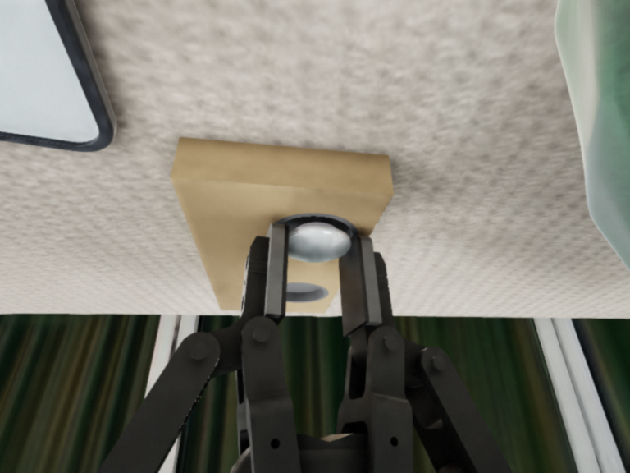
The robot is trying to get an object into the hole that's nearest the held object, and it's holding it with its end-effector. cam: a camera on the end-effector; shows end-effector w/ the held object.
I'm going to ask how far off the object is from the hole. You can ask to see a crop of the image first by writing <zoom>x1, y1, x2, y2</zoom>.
<zoom>230, 130, 390, 290</zoom>
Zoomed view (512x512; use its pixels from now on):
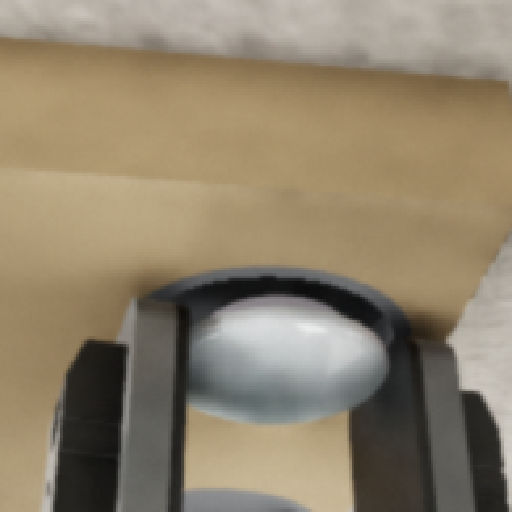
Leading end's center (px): (275, 333)
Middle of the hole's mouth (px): (266, 341)
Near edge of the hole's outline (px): (266, 276)
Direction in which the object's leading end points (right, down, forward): [-0.02, -0.87, 0.49]
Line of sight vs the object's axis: 60 degrees
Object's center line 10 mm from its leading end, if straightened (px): (275, 401)
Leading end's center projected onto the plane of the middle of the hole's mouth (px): (275, 330)
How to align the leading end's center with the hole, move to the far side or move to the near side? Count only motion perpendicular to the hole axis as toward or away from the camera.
Far side
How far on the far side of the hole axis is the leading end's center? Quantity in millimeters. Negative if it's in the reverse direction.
-3.2
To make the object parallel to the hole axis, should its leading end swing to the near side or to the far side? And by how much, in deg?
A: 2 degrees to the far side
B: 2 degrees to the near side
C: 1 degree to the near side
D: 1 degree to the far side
B
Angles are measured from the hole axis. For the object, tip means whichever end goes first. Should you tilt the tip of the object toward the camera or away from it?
toward
